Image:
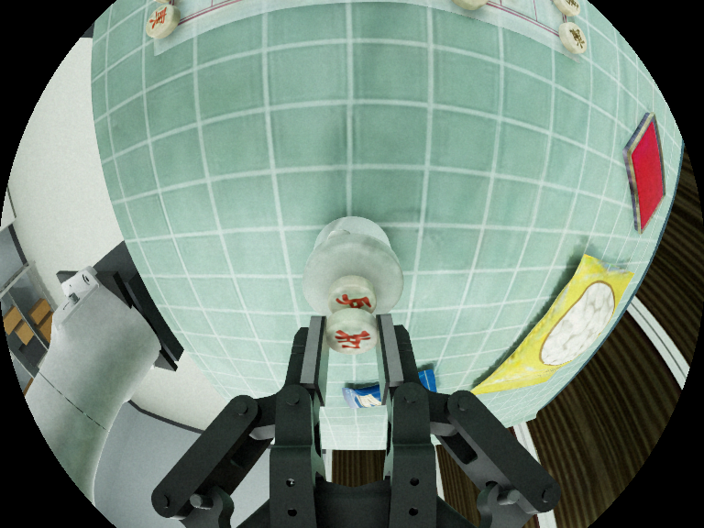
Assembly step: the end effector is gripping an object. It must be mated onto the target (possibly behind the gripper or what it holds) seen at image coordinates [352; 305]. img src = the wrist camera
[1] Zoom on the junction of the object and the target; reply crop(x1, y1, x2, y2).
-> crop(300, 270, 400, 370)
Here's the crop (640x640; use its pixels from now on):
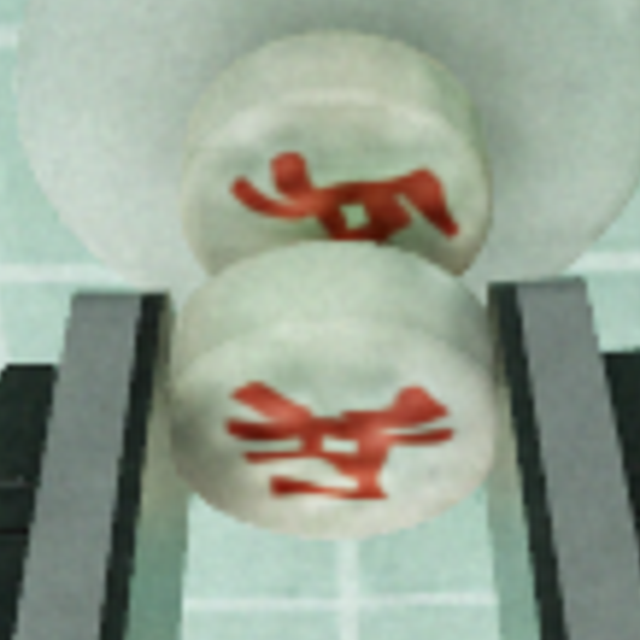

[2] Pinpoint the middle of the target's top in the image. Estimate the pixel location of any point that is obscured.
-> [336, 225]

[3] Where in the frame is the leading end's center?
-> [332, 347]

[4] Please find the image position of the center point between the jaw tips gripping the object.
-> [332, 434]

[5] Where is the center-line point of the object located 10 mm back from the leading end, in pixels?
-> [333, 450]

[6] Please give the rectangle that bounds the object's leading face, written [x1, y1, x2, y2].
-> [168, 231, 495, 447]

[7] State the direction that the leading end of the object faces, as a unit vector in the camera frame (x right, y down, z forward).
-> [-0.01, -0.56, 0.83]

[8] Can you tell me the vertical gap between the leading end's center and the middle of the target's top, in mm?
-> 9.0 mm

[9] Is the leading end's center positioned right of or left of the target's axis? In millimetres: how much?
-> left, 0.4 mm

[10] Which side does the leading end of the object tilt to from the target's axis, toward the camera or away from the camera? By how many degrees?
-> toward, 1.2 degrees

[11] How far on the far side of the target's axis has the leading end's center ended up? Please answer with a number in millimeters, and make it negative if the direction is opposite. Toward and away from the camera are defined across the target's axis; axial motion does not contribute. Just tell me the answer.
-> 4.5

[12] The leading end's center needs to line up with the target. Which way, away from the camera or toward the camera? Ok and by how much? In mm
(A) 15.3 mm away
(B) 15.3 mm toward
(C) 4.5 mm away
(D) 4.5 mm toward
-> D

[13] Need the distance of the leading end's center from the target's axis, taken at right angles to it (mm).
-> 4.5 mm
